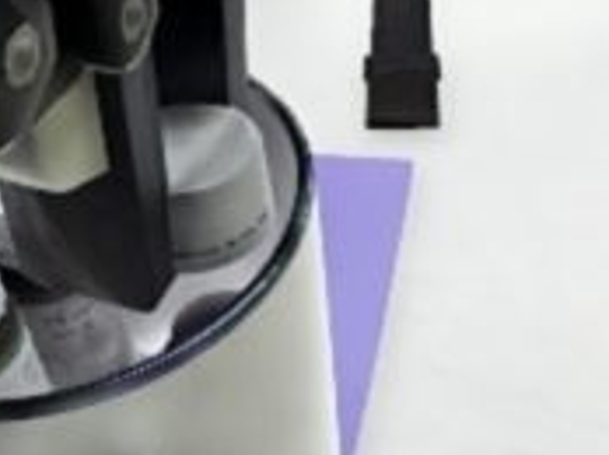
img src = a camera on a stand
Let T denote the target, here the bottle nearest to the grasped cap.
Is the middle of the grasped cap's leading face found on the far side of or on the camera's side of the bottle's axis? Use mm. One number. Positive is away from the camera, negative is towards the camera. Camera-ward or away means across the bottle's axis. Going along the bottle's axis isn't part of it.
0.0
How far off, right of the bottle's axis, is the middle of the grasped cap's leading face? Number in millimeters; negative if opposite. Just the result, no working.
-0.4
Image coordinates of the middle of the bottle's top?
(221, 327)
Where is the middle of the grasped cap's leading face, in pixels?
(196, 223)
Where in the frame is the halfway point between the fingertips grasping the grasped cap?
(140, 219)
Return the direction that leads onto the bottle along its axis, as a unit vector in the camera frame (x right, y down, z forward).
[0.17, 0.80, 0.58]
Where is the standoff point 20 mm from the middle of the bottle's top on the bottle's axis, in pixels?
(201, 234)
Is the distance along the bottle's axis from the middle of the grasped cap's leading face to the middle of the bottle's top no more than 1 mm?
No
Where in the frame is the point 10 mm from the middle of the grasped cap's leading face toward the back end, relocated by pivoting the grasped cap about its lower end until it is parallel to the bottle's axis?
(184, 167)
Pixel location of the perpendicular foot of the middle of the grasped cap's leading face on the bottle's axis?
(199, 222)
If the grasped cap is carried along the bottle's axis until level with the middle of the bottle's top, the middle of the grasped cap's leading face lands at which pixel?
(219, 328)
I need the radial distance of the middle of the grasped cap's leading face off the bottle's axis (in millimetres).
0.4
